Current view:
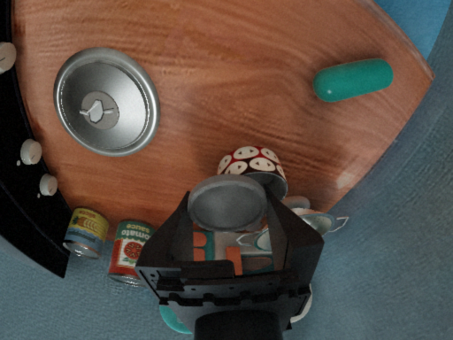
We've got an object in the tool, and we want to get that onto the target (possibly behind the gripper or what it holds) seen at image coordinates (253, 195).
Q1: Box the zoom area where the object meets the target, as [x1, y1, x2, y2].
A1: [120, 120, 320, 320]
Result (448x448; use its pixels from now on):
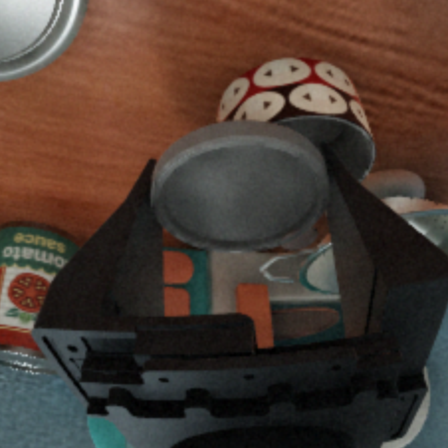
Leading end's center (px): [240, 186]
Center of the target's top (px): [299, 169]
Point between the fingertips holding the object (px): [241, 162]
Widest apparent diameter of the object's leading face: 174 px
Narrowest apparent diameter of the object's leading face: 117 px
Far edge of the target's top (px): [300, 210]
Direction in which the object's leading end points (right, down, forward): [-0.05, -0.63, 0.78]
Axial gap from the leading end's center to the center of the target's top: 5.9 mm
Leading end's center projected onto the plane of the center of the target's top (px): [239, 173]
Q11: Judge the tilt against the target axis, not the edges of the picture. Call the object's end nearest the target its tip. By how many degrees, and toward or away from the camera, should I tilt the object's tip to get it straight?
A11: 7.5 degrees, toward the camera.
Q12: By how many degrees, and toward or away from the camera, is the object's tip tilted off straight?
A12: 7.5 degrees, away from the camera.
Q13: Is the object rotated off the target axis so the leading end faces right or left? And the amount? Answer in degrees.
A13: Left, 0.5 deg
